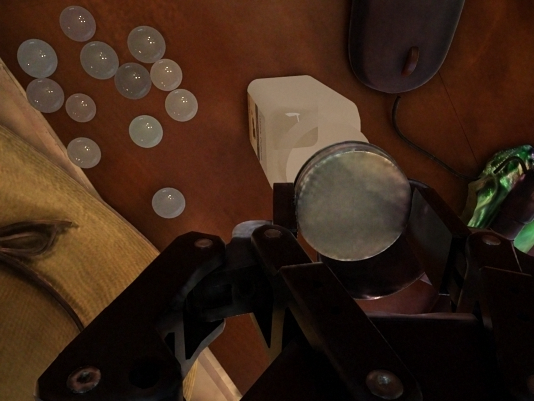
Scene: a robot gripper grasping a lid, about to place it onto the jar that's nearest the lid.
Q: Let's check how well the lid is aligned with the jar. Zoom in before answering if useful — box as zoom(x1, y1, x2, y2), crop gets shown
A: zoom(220, 90, 440, 310)
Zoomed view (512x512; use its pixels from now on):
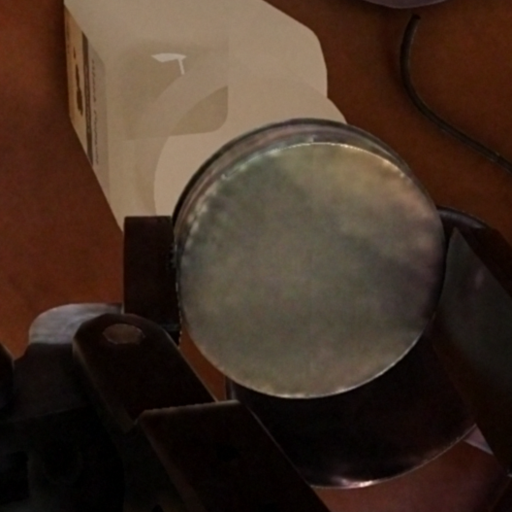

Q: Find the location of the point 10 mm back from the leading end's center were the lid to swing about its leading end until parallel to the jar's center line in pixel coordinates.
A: (319, 278)

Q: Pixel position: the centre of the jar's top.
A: (256, 181)

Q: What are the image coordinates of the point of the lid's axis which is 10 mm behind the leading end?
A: (309, 271)

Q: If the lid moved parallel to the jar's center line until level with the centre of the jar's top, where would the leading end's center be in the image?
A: (260, 205)

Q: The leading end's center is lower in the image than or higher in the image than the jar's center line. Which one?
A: Lower

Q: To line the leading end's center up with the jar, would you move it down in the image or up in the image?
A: Up

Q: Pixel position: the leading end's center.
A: (297, 251)

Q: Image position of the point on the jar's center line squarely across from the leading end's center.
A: (293, 225)

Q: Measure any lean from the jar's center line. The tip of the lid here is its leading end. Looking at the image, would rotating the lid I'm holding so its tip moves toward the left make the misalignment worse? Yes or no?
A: No

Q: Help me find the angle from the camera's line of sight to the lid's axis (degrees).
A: 21

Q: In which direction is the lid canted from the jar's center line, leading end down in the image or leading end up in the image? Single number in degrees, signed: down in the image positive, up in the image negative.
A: +7

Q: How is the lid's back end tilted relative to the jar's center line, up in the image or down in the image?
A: Up

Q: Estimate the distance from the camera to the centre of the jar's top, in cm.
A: 19.0 cm

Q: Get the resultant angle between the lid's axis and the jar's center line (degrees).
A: 12
